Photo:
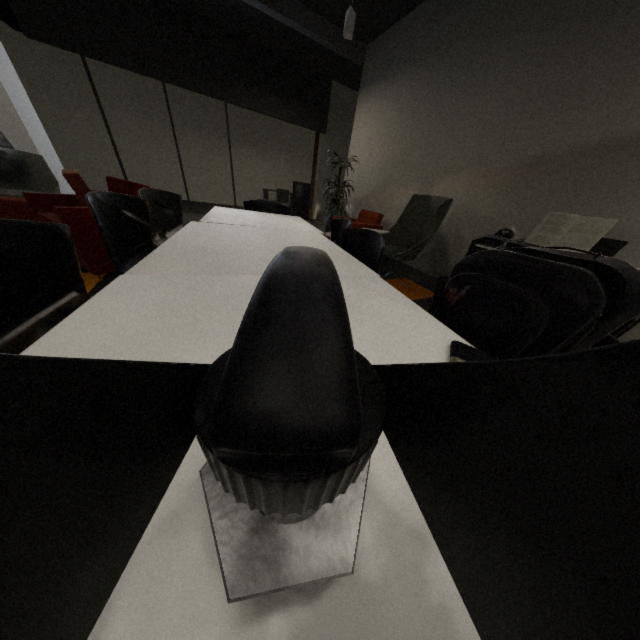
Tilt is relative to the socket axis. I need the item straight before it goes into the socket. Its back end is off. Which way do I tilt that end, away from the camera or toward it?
Toward the camera.
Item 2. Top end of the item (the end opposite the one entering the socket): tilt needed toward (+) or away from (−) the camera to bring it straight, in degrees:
8.4°
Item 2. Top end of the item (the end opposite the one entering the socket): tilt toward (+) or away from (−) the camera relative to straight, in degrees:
-8.4°
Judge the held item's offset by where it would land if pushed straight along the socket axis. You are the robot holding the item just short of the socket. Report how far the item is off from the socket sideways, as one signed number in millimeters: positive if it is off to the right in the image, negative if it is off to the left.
-2.2 mm
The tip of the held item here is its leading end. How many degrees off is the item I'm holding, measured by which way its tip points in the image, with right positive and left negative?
1.7°
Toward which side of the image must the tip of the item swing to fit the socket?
Left
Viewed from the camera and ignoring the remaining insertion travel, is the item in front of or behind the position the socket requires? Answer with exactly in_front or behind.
in_front
